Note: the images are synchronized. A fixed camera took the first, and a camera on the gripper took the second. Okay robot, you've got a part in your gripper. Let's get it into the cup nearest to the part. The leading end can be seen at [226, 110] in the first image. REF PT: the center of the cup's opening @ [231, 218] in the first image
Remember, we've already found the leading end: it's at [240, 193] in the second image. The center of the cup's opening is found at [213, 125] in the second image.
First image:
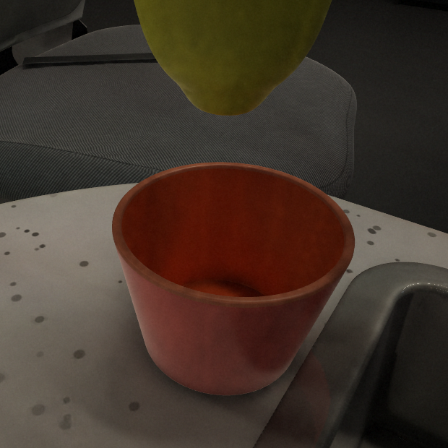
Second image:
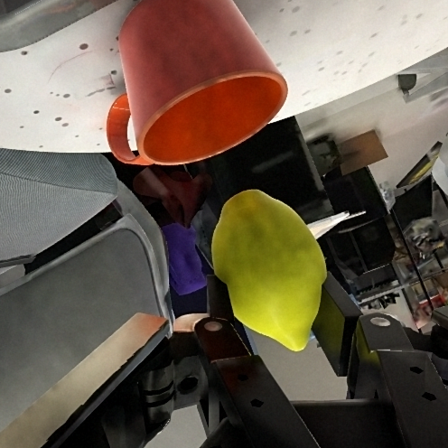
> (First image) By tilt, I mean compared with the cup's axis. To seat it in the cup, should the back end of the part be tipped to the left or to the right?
right
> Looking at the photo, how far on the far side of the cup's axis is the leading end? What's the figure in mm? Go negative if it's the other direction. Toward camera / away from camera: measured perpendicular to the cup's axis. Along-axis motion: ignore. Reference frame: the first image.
1.5
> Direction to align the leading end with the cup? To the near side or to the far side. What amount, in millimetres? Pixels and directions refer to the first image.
1.5 mm to the near side
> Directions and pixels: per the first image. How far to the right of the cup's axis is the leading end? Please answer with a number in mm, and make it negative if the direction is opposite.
-3.6
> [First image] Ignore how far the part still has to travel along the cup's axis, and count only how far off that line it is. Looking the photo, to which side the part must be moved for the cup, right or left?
Right
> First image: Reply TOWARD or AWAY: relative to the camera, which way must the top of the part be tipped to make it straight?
TOWARD
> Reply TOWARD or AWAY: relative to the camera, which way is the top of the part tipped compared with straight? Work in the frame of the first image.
AWAY
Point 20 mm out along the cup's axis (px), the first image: [240, 142]
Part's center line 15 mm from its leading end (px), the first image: [228, 33]
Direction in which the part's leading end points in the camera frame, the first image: [0.03, 0.80, 0.59]
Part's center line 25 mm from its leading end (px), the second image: [264, 256]
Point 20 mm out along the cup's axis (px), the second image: [232, 175]
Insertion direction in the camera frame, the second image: [-0.35, -0.93, 0.11]
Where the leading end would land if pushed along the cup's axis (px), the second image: [215, 129]
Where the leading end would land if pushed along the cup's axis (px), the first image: [217, 213]
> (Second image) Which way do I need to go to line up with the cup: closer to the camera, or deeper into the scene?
Closer to the camera.
